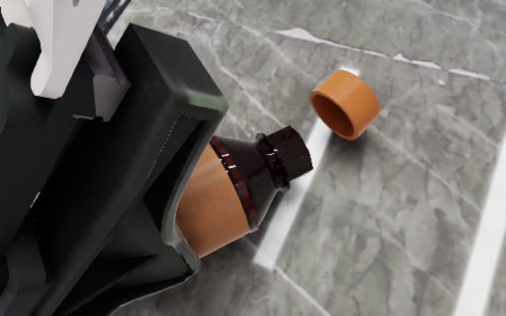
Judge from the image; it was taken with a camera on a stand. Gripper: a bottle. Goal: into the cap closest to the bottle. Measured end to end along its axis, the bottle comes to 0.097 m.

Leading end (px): (299, 149)
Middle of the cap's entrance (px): (332, 116)
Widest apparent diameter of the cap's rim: 56 px
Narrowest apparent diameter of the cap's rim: 21 px
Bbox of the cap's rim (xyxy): [312, 94, 353, 136]
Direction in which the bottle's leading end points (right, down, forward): [0.88, -0.42, 0.22]
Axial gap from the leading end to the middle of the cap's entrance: 21 mm
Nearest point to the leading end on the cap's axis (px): (299, 147)
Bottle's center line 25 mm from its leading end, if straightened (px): (258, 188)
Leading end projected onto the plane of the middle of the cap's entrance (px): (332, 117)
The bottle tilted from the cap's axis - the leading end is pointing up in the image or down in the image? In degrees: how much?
16.9° down
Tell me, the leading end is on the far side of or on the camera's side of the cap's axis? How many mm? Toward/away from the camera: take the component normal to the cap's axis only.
2 mm to the far side
